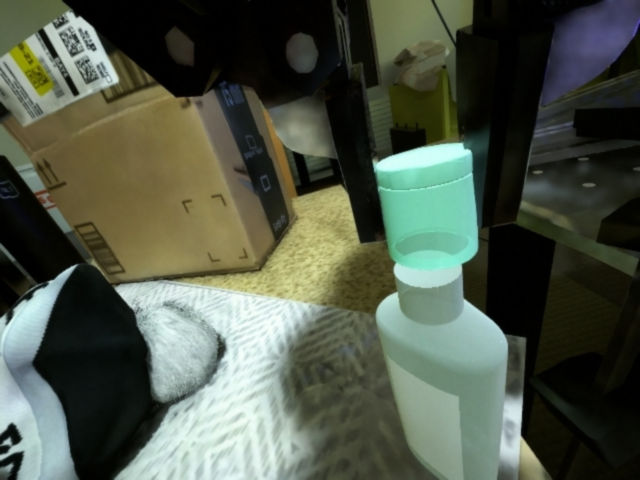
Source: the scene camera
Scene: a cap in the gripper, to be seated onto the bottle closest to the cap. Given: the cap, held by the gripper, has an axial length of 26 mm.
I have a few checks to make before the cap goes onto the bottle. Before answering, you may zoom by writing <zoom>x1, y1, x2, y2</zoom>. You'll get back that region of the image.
<zoom>330, 120, 540, 330</zoom>
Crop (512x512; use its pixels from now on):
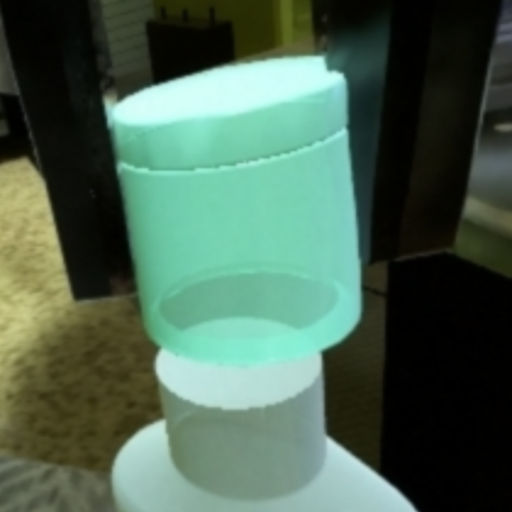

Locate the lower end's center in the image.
(245, 313)

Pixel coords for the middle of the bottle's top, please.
(234, 358)

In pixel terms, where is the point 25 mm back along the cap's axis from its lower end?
(223, 91)

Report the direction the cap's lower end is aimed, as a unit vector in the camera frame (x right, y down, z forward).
[0.25, 0.89, 0.39]

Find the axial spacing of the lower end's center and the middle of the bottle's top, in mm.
4.2 mm

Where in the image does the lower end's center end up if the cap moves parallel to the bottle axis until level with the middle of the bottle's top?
(248, 343)

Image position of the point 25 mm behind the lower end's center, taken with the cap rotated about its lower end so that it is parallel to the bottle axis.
(224, 94)

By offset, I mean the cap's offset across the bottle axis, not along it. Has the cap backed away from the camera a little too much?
Yes

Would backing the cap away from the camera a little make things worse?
Yes

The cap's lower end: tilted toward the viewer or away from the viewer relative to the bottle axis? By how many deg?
toward, 3 degrees

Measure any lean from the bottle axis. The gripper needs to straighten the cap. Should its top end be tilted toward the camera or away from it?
toward

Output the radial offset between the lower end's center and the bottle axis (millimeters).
3.3 mm
